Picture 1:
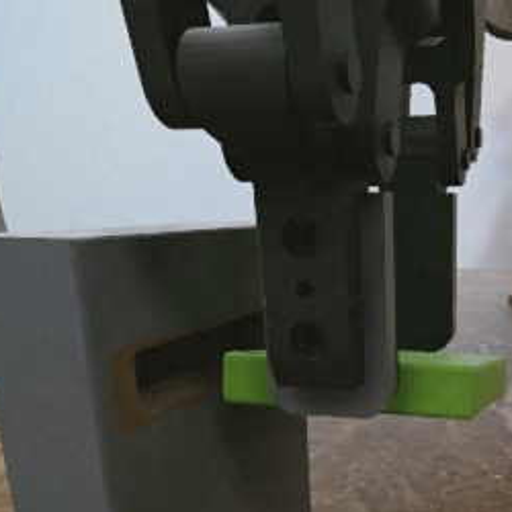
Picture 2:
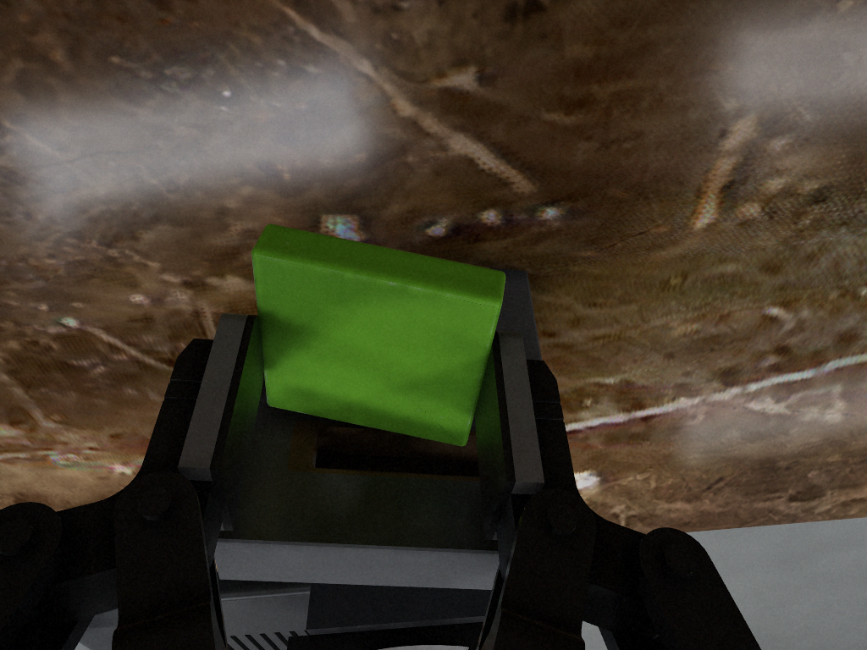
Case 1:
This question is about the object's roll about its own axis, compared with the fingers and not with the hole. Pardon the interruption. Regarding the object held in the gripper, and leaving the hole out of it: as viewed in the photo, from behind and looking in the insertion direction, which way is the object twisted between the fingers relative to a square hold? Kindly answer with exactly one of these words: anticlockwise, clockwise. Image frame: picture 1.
clockwise
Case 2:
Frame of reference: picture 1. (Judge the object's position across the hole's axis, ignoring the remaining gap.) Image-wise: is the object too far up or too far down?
Too far down
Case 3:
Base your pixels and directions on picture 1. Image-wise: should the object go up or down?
Up
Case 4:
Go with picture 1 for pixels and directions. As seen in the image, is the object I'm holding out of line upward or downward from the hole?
downward
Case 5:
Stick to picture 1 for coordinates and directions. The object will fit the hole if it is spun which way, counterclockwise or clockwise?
counterclockwise
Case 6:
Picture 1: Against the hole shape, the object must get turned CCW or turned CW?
CCW
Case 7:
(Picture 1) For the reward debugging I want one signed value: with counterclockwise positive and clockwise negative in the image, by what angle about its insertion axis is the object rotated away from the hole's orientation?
-10°
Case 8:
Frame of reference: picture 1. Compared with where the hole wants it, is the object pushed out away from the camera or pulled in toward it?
Pushed out
